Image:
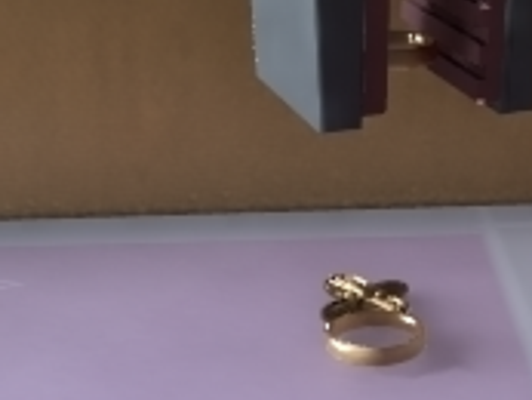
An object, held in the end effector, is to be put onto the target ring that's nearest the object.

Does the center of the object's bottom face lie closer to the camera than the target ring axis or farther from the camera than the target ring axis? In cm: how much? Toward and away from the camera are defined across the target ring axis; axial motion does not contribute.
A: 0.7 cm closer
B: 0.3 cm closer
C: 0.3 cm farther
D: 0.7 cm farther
C

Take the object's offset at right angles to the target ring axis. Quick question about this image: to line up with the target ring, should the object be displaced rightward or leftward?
It should be displaced leftward.

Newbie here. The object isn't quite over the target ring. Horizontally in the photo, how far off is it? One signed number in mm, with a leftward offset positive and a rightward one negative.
-2 mm
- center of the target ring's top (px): (373, 328)
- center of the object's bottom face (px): (386, 58)
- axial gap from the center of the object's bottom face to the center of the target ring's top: 3.3 cm
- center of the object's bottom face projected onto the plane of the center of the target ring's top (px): (387, 318)
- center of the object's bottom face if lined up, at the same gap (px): (371, 64)
